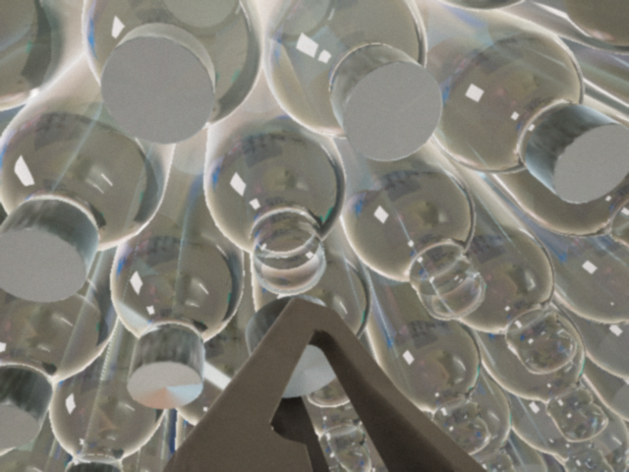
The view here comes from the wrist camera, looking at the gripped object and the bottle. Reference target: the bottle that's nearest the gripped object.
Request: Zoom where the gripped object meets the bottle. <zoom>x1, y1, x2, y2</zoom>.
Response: <zoom>150, 220, 370, 440</zoom>
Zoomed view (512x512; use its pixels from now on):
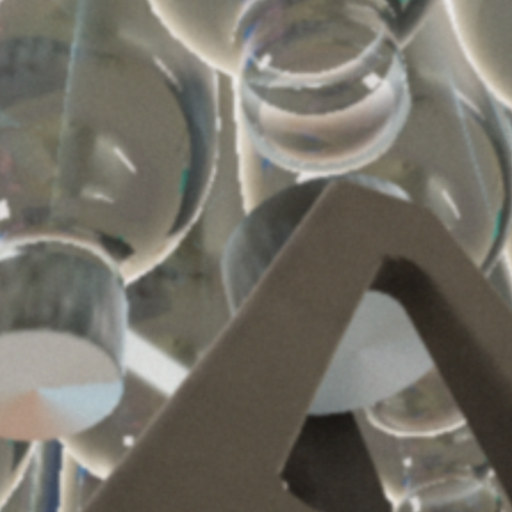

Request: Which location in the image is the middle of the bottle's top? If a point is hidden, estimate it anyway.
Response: (328, 112)

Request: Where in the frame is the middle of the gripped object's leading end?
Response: (322, 248)

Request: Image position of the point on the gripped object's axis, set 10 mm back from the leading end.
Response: (341, 304)

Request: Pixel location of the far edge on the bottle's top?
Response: (338, 174)

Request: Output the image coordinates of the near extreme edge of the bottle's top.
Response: (317, 43)

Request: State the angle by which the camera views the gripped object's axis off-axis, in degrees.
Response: 51

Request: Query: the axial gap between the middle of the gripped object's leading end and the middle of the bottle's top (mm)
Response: 17.5

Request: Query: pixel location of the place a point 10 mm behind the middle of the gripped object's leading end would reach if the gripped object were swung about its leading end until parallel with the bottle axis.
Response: (330, 303)

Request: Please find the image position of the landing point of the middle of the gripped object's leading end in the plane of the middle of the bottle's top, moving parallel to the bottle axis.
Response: (309, 164)

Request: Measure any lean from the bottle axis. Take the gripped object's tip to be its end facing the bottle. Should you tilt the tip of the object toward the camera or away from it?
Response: away

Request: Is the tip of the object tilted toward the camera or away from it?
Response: toward

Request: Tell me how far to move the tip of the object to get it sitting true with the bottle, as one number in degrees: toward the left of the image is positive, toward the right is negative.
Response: -8°

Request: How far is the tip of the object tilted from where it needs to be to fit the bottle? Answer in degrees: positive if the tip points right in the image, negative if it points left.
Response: -8°

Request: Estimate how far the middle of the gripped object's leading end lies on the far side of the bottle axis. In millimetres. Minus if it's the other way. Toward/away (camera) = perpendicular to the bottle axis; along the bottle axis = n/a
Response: 9.4

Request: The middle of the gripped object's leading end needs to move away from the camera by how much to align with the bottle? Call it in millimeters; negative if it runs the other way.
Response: -9.4
